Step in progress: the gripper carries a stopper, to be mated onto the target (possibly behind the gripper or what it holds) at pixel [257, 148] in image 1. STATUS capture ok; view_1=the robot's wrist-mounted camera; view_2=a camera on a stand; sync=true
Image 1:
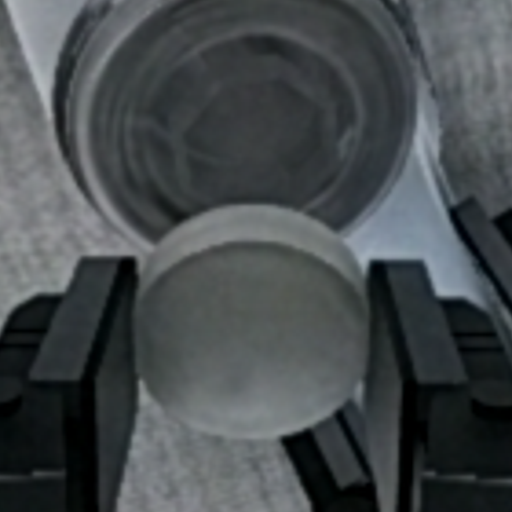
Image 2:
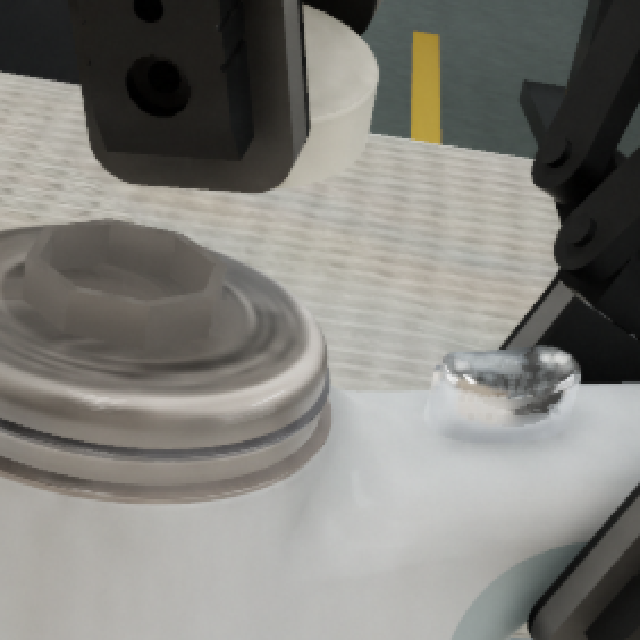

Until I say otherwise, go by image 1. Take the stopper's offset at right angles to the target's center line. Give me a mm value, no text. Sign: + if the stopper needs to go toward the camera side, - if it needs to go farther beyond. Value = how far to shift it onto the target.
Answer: 9.5
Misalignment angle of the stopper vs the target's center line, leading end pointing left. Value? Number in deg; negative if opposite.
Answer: -10
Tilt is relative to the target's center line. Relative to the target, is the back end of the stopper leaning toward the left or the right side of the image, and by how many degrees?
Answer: Toward the left side, 10 degrees
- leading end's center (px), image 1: [252, 306]
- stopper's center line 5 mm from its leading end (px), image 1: [251, 329]
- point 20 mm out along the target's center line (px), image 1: [284, 218]
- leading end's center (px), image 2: [235, 116]
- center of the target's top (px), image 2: [128, 260]
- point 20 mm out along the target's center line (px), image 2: [149, 102]
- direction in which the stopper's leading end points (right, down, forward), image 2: [-0.13, 0.74, 0.66]
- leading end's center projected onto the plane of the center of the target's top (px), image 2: [205, 296]
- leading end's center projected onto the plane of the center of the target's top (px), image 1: [226, 218]
